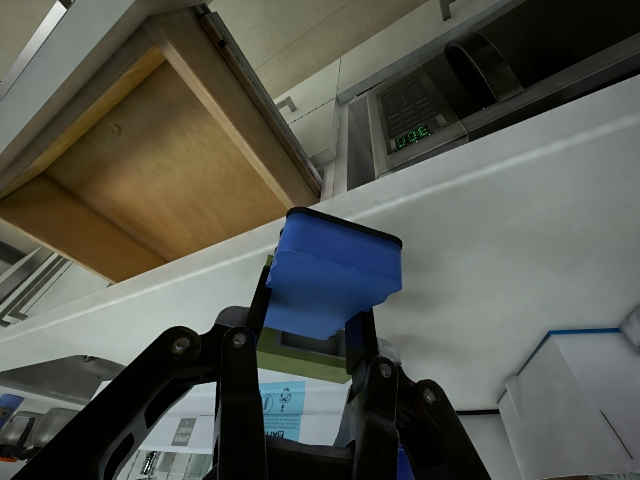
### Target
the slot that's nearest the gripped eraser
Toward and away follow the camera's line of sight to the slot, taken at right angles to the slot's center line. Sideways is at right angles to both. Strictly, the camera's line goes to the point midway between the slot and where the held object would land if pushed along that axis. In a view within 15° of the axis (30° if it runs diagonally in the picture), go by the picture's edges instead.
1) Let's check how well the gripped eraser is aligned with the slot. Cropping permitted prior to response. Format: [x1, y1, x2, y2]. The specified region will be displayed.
[140, 130, 420, 410]
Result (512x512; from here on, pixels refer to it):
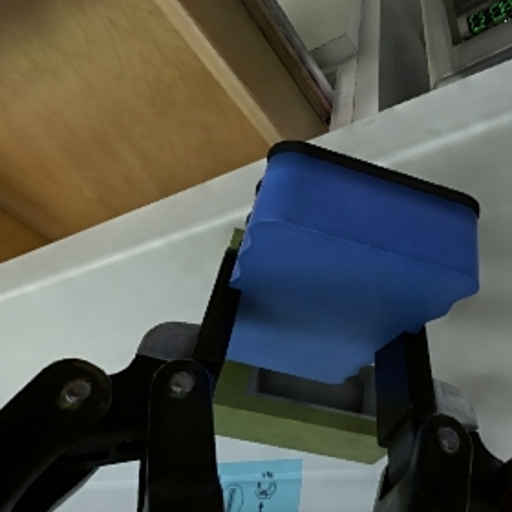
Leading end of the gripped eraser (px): (280, 343)
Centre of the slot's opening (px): (319, 378)
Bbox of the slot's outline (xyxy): [253, 341, 379, 417]
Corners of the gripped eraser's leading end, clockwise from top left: (230, 303), (339, 332), (332, 385), (214, 356)
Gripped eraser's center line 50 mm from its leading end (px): (313, 299)
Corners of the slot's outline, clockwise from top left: (263, 341), (379, 367), (378, 417), (253, 391)
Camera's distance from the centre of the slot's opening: 21.5 cm
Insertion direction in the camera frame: [-0.29, 0.65, 0.71]
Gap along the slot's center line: 18.6 mm
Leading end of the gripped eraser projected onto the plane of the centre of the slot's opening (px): (270, 362)
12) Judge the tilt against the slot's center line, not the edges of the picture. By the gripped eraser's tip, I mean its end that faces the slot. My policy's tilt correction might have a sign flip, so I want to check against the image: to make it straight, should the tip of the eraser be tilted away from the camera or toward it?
The tip should be tilted toward the camera.
